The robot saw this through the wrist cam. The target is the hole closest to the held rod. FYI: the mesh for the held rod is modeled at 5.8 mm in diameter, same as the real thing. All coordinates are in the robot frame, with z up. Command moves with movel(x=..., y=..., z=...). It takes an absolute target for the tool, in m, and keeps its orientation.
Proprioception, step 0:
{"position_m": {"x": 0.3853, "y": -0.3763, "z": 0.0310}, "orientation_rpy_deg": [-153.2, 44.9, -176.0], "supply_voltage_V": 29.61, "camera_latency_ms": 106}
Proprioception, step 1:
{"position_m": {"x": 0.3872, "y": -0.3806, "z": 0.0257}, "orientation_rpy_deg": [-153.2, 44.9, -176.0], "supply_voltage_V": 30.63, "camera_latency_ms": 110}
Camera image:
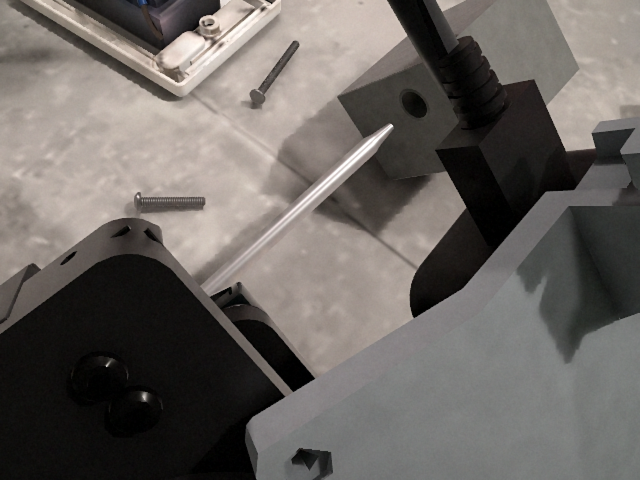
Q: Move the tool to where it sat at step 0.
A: movel(x=0.3853, y=-0.3763, z=0.0310)
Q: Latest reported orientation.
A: [-153.2, 44.9, -176.0]
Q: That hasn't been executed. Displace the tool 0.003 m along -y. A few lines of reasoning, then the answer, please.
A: Now at {"x": 0.3872, "y": -0.3806, "z": 0.0257}
Move by {"x": 0.0000, "y": -0.0030, "z": 0.0000}
x: 0.3872 + 0.0000 = 0.3872
y: -0.3806 - 0.0030 = -0.3836
z: 0.0257 + 0.0000 = 0.0257
Answer: movel(x=0.3872, y=-0.3836, z=0.0257)
